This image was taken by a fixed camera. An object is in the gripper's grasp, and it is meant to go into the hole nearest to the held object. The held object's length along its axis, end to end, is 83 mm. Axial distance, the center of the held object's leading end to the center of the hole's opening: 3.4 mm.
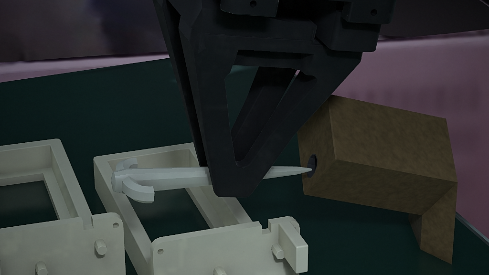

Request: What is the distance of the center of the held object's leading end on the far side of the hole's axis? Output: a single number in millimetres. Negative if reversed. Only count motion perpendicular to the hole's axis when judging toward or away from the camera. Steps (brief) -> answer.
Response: Leading end at (311, 169), hole at (311, 166)
Gap along the axis ≈ 3.4 mm
Pushed straight in, it lands at (318, 170)
Its miss has a component of 7.6 px nearer to the camera
Scale that way ≈ 1.05 px/mm
Offset = 7.6 / 1.05 = 7.2 mm
=> -7.2
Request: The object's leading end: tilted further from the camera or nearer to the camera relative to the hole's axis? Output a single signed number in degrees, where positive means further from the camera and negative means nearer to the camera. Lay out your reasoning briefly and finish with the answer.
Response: If it were straight, the object would be seen about 65° from end-on
It's seen about 70° from end-on
Its tail end leans 70 - 65 = 5° further from the camera, so its leading end points nearer to the camera
=> -5
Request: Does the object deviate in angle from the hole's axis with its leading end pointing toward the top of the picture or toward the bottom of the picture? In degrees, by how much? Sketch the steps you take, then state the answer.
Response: Leading end at (311, 169)
50 mm back along its center line: (193, 176)
If it were straight, that would be at (198, 148)
The difference has a component of 28.5 px toward the bottom of the picture
At about 2.52 px/mm, that's 28.5 / 2.52 = 11.3 mm
Its tail end leans asin(11.3 / 50) = 13° that way, so its leading end points toward the top of the picture
=> 13° up
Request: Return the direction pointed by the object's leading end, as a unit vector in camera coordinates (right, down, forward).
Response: [0.95, -0.05, 0.30]
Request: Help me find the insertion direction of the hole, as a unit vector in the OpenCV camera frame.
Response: [0.91, 0.17, 0.38]
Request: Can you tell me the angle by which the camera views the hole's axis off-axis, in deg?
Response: 65
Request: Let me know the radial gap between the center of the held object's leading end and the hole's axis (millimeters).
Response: 7.4
